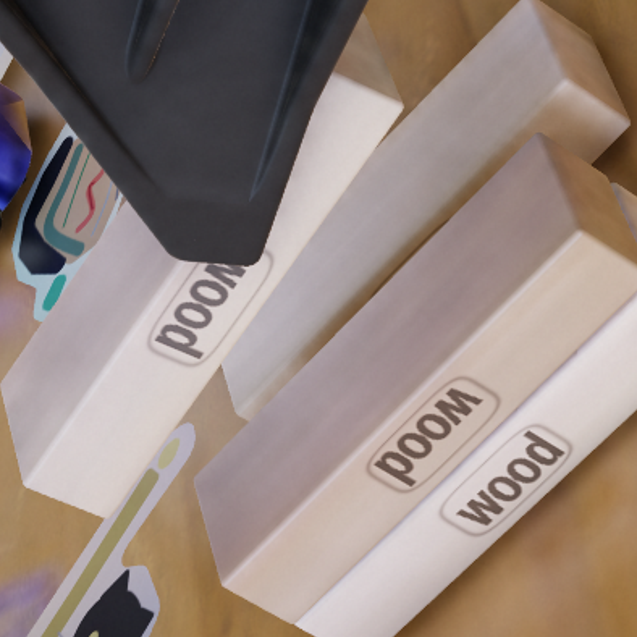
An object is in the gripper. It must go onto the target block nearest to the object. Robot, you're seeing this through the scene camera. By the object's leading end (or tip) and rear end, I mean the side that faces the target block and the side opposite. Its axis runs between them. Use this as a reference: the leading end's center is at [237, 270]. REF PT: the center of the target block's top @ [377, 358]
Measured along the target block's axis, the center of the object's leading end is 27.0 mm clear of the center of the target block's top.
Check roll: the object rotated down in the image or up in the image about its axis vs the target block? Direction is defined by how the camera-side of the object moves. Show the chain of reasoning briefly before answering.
Across its leading end, its midline runs from [96, 469] to [387, 59]
Matched to the target block, that would run from [94, 463] to [389, 64]
So it's rolled about 2° up in the image
Answer: Up
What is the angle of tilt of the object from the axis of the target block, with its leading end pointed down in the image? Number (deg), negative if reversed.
-7
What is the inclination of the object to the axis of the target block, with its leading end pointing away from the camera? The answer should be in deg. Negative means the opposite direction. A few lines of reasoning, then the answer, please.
Leading end at [237, 270]
10 mm back along its center line: [177, 244]
If it were straight, that would be at [183, 237]
The difference has a component of 2.7 px away from the camera
At about 3.6 px/mm, that's 2.7 / 3.6 = 0.8 mm
Its rear end leans asin(0.8 / 10) = 5° that way, so its leading end points towards the camera
Answer: -5
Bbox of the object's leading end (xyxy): [82, 13, 407, 523]
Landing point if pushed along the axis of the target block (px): [378, 356]
